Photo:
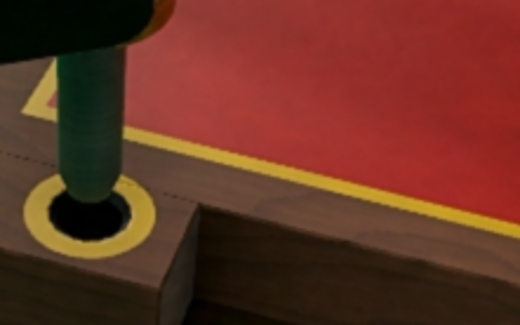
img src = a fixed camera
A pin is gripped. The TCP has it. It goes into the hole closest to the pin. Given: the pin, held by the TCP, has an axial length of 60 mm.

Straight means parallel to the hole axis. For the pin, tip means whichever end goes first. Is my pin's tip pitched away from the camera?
Yes.

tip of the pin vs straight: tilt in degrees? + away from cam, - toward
+5°

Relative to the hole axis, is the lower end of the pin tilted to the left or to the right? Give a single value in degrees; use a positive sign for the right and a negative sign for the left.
0

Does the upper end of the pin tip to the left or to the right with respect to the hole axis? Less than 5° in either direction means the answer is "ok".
ok

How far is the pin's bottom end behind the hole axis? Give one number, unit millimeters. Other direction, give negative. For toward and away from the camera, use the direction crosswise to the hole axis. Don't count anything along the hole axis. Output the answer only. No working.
-4

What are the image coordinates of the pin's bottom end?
(89, 189)

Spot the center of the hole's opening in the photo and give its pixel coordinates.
(90, 212)

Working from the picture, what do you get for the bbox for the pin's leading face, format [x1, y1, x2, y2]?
[63, 169, 116, 208]

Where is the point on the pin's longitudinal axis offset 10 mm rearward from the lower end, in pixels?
(90, 114)

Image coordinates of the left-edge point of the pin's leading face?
(63, 188)

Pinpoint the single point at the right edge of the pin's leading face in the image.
(116, 189)

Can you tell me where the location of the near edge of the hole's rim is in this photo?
(89, 237)

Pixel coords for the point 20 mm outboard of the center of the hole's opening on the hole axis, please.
(92, 52)

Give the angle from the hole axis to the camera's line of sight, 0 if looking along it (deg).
47

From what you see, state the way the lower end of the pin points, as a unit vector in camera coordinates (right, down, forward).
[-0.14, 0.64, 0.76]

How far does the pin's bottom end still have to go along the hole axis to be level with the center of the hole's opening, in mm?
7 mm

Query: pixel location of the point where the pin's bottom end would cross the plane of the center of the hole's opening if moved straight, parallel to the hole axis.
(88, 238)
